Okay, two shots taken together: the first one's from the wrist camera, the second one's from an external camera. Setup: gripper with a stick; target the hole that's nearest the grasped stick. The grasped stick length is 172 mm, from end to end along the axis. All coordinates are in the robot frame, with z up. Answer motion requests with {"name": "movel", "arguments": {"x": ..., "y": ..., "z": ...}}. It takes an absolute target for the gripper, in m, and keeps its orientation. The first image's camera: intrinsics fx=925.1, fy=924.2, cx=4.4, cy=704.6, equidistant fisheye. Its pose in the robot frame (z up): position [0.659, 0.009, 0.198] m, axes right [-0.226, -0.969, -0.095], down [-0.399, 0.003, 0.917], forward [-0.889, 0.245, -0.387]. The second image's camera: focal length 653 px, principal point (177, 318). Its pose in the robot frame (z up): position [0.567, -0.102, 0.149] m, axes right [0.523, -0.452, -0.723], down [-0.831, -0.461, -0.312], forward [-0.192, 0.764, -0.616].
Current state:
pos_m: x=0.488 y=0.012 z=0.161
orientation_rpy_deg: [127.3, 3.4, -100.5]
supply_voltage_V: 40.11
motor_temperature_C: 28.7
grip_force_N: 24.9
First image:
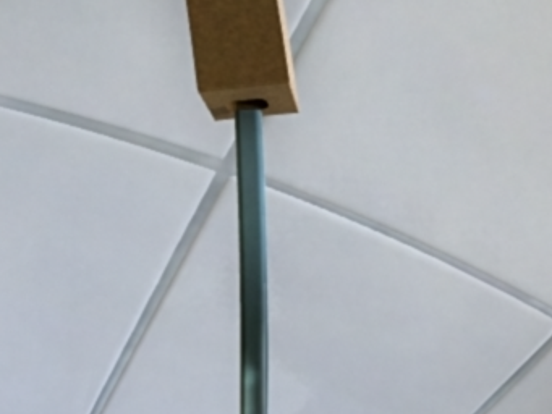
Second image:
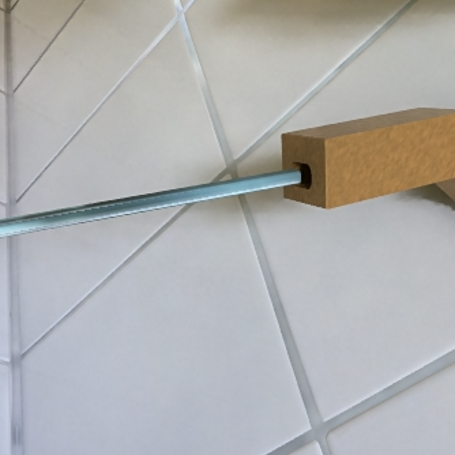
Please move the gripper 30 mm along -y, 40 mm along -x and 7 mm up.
{"name": "movel", "arguments": {"x": 0.448, "y": -0.018, "z": 0.168}}
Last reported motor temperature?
28.7 C
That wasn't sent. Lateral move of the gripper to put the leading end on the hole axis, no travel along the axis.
{"name": "movel", "arguments": {"x": 0.488, "y": 0.012, "z": 0.161}}
